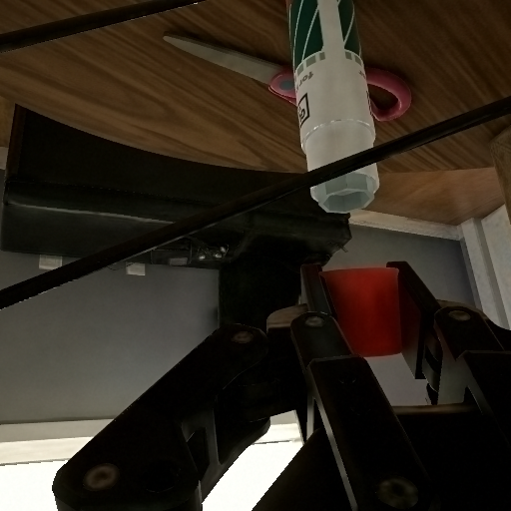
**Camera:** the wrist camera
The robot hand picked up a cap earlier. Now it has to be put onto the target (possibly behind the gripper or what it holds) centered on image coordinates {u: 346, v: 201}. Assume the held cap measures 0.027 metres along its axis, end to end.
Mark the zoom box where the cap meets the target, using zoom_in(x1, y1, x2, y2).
zoom_in(230, 150, 460, 380)
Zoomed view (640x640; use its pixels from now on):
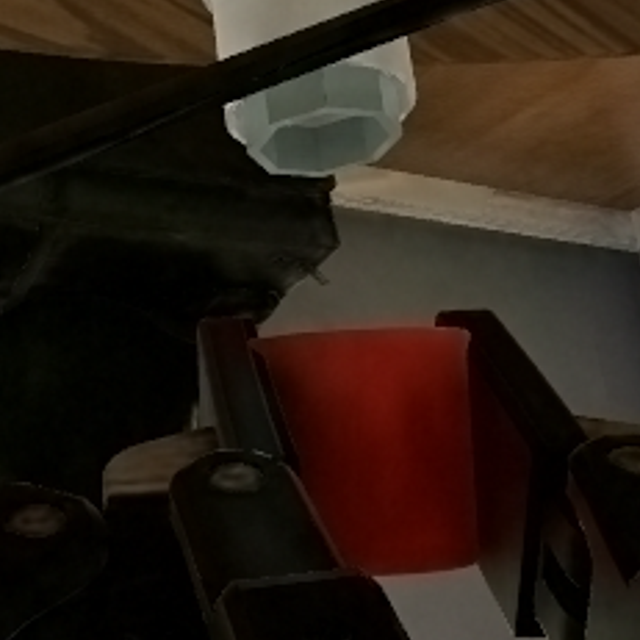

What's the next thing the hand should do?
Swing the cap's rear end 4 degrees to the right and 14 degrees toward the viewer, pivoting on its leading end. Then push it straight on.

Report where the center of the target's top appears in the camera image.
(324, 143)

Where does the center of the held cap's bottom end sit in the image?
(352, 337)

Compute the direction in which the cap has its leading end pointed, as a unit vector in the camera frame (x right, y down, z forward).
[-0.04, -0.99, 0.11]

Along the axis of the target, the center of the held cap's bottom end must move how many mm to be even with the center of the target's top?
25 mm

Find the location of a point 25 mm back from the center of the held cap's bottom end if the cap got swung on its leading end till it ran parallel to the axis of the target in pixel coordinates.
(381, 549)

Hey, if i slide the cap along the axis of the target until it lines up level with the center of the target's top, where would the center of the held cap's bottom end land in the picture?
(327, 149)
